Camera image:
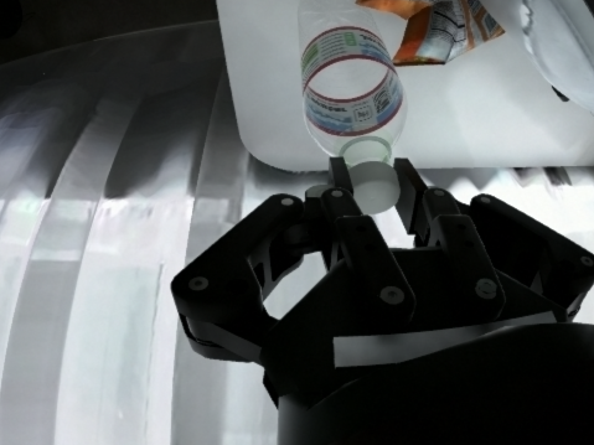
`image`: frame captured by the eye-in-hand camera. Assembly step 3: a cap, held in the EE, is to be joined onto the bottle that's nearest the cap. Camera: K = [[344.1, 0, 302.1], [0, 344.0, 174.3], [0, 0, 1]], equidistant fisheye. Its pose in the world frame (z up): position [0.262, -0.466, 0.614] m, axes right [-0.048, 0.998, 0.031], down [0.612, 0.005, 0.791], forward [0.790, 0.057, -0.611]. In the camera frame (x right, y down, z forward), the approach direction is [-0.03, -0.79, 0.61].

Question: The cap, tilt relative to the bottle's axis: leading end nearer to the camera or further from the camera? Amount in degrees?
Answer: Further, 6 deg
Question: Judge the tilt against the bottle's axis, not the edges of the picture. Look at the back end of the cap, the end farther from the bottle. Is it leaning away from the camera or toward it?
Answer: Toward it
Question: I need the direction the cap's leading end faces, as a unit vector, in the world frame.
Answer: [0.09, 0.03, -0.99]
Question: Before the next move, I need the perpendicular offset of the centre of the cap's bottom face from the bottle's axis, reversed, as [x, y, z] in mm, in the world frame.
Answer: [2.3, 1.0, 0.0]
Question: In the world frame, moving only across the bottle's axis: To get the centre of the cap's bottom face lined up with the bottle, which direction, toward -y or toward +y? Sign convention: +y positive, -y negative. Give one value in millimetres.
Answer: 1
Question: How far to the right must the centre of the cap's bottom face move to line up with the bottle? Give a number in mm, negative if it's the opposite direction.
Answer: 0
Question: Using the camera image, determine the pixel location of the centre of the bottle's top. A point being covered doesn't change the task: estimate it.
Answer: [365, 156]
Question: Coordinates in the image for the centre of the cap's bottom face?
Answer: [369, 181]
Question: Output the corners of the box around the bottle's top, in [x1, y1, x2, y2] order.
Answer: [338, 137, 392, 172]
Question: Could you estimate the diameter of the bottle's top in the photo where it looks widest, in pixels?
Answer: 54 px
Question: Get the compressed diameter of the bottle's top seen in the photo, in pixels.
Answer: 34 px
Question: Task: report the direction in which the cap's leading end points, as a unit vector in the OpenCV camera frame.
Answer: [0.00, -0.73, 0.68]
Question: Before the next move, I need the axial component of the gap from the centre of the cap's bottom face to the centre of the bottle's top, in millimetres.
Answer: 18 mm
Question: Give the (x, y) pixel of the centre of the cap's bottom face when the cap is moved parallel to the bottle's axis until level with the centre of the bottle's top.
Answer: [364, 153]
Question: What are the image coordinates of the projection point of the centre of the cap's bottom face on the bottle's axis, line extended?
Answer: [370, 184]
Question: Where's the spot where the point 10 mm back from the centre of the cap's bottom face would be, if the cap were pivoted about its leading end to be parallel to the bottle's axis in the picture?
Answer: [372, 198]
